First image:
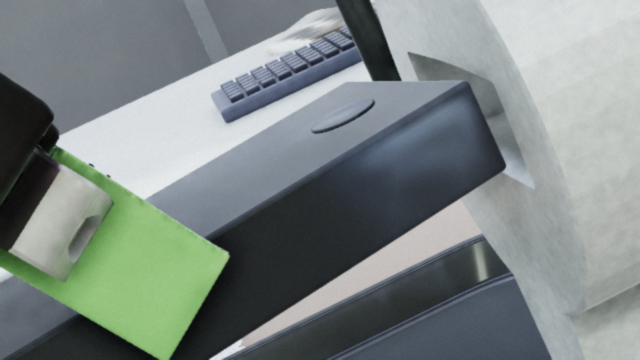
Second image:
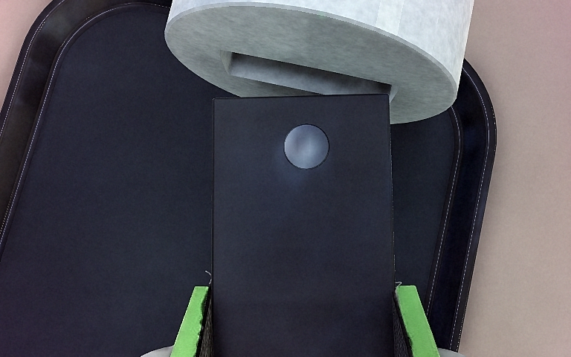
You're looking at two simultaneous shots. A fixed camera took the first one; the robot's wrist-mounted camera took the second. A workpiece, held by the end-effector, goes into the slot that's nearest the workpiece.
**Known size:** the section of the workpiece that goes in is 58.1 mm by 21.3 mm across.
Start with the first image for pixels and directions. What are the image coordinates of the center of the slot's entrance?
[464, 112]

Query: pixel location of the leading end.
[422, 120]

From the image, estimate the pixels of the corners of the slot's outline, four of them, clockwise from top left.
[405, 48], [491, 78], [536, 190], [443, 140]

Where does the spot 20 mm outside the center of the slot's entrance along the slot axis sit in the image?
[384, 151]

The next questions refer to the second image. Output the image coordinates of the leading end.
[300, 102]

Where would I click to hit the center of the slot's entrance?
[307, 79]

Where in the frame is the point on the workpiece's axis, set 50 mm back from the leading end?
[303, 248]

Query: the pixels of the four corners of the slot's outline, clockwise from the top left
[216, 48], [401, 85], [386, 107], [227, 74]

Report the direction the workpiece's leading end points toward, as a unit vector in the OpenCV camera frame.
[-0.02, -0.99, 0.10]

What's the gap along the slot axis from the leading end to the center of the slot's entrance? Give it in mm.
9.5 mm

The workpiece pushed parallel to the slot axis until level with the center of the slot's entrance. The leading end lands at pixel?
[306, 76]

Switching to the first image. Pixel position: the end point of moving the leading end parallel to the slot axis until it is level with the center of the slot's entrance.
[459, 102]

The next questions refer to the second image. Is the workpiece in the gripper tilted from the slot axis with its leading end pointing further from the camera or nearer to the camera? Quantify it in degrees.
nearer, 1°

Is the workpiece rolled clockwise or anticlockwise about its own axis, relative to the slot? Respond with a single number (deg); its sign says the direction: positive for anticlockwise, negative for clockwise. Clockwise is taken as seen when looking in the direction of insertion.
1

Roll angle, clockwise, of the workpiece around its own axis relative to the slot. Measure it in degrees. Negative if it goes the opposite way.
-1

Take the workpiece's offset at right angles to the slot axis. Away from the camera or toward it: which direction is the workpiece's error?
Toward the camera.

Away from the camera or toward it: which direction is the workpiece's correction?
Away from the camera.

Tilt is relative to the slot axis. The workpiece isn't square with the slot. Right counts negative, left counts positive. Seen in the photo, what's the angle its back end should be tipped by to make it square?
13°

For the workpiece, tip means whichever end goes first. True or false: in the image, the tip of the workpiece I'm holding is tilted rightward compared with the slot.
False

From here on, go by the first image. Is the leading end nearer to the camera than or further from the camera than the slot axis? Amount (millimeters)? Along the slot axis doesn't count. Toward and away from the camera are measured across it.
nearer, 0.2 mm

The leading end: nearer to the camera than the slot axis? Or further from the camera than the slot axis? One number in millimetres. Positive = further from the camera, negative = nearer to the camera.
-0.2
